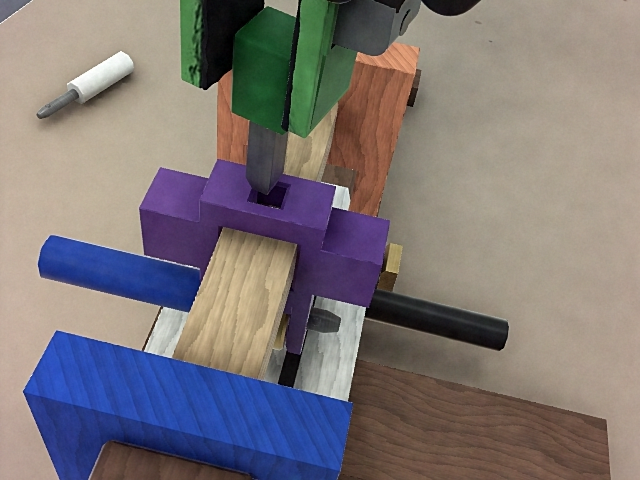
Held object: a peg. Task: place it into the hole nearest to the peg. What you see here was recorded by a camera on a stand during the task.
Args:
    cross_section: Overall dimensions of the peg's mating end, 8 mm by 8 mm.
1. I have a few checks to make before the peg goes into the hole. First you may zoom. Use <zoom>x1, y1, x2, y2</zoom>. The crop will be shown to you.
<zoom>150, 90, 300, 240</zoom>
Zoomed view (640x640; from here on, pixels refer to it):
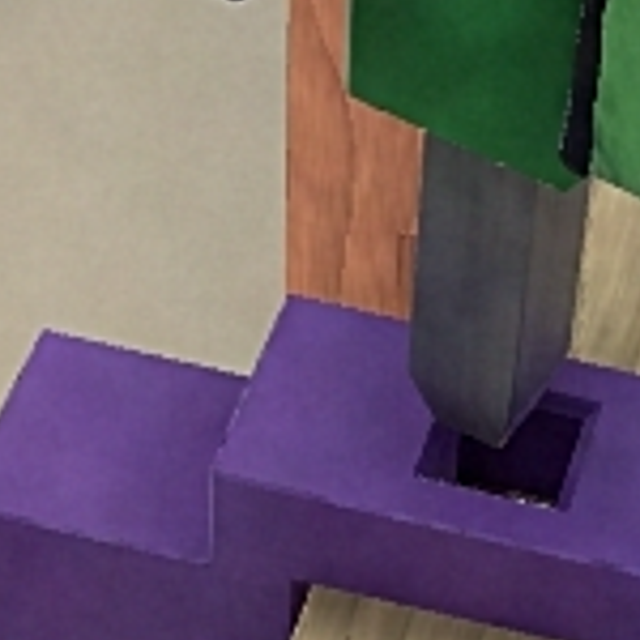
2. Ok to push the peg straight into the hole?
Not yet. Turn the peg 16° counterclockwise, as seen from its top. Move the peg 1.8 mm right and 1.0 mm closer to the camera. Then guide it straight in.
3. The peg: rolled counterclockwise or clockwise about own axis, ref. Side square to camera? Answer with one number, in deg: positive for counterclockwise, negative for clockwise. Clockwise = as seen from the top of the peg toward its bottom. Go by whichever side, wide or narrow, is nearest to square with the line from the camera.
-26
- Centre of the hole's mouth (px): (509, 438)
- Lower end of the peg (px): (483, 413)
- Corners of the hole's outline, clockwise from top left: (459, 375), (592, 406), (561, 504), (423, 471)
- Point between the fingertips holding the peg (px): (486, 6)
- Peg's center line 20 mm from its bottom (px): (506, 188)
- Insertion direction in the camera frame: [-0.12, 0.64, 0.76]
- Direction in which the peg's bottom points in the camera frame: [-0.13, 0.64, 0.76]
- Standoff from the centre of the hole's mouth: 1.1 mm
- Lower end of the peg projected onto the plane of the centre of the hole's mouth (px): (482, 425)
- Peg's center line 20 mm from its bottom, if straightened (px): (503, 187)
